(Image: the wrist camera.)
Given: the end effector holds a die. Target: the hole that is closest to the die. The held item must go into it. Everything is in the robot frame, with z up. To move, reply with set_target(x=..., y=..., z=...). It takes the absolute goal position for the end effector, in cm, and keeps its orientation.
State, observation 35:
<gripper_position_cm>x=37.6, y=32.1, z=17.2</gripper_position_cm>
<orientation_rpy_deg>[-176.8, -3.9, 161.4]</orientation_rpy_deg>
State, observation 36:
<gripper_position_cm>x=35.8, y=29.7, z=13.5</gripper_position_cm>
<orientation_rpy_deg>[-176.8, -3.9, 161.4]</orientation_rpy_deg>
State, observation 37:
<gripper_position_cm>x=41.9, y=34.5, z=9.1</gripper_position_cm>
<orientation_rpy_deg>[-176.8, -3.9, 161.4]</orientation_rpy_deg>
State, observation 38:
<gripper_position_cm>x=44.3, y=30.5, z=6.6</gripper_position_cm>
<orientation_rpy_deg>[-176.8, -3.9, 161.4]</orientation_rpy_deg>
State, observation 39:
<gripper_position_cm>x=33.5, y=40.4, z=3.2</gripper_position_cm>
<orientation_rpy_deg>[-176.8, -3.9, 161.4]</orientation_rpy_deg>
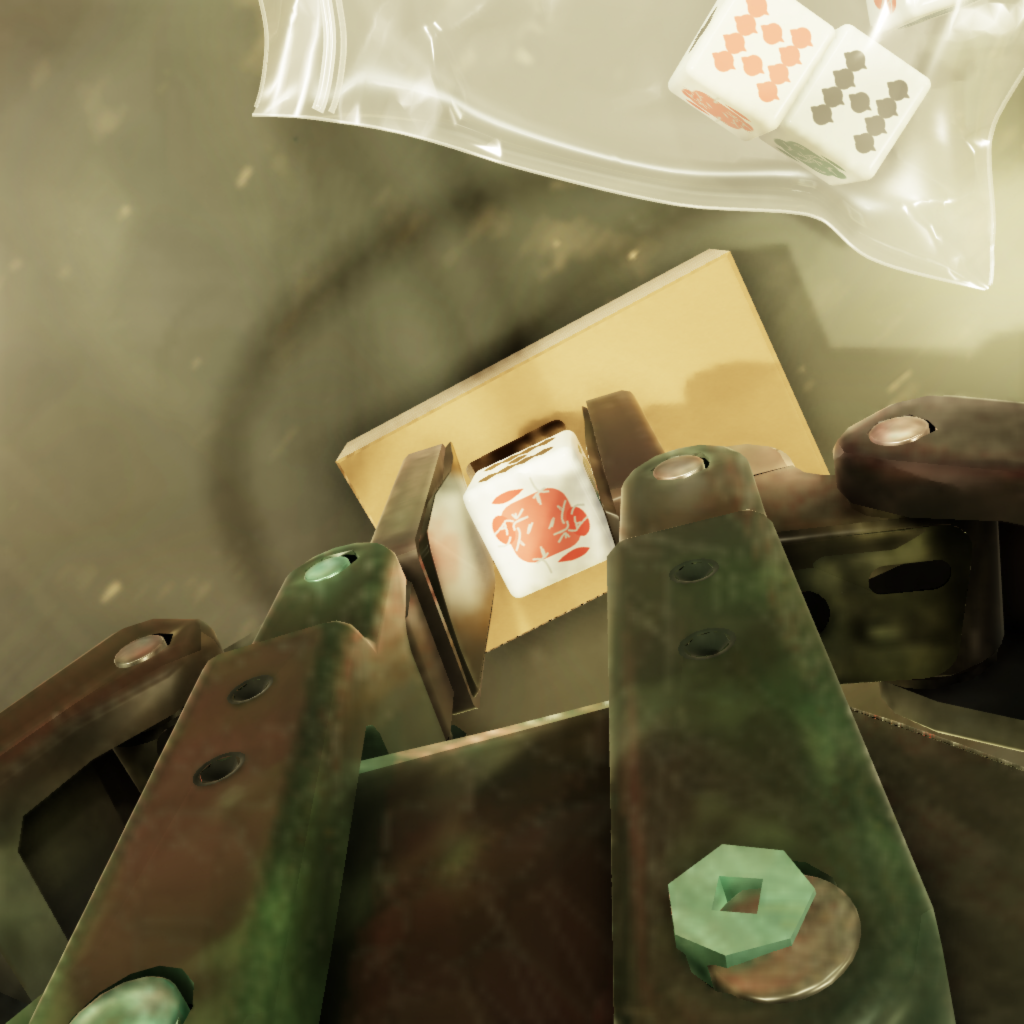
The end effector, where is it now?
x=33.5, y=40.4, z=3.2
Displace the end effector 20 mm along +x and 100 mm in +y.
set_target(x=35.5, y=50.4, z=3.2)
